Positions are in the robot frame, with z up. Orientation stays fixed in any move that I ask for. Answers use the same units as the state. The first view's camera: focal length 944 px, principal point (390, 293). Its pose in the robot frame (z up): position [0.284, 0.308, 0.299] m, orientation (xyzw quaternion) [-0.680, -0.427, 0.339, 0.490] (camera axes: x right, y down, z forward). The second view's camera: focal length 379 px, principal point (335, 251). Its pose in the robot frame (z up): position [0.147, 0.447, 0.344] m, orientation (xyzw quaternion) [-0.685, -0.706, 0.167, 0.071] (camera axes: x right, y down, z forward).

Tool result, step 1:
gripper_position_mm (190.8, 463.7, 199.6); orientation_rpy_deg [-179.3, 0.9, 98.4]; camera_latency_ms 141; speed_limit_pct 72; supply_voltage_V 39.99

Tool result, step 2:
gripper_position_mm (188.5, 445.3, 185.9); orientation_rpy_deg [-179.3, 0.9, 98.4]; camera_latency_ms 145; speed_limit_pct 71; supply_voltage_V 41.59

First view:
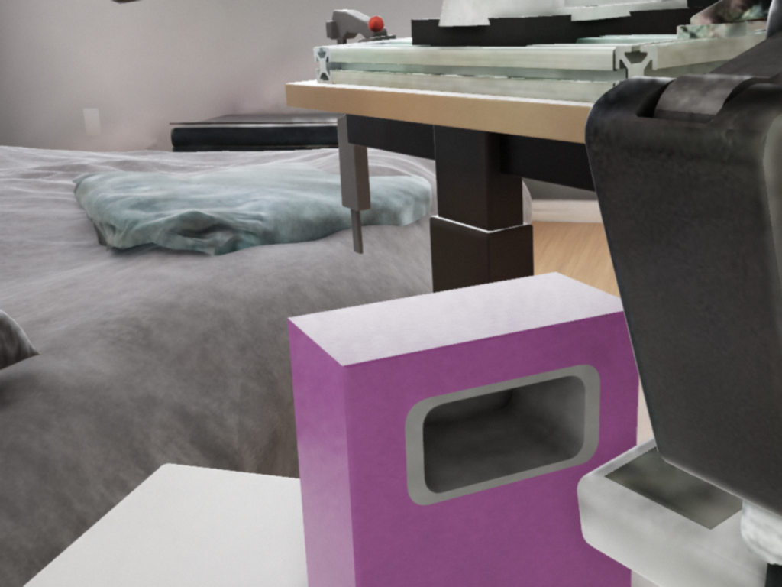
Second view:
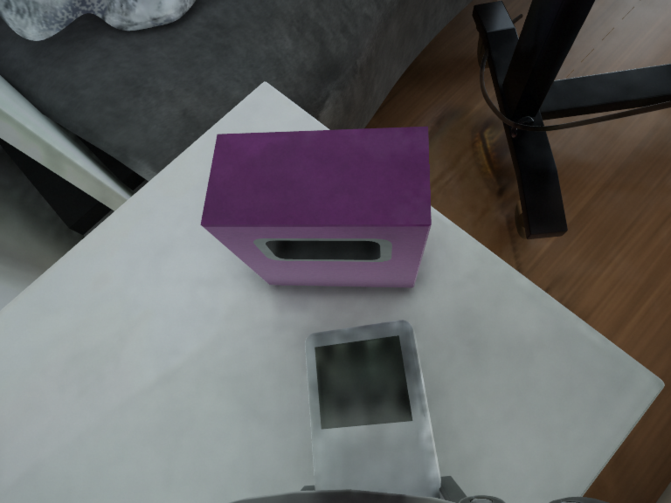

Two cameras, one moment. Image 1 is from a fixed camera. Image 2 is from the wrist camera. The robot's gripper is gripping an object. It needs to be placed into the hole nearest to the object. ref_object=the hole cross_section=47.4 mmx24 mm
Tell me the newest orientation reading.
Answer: [-179.3, 0.9, 98.4]
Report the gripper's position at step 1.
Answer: (190.8, 463.7, 199.6)
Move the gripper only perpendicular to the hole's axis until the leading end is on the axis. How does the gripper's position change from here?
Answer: (0.0, -15.8, 0.2)
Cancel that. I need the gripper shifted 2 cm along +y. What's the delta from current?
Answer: (0.0, 20.0, 0.0)
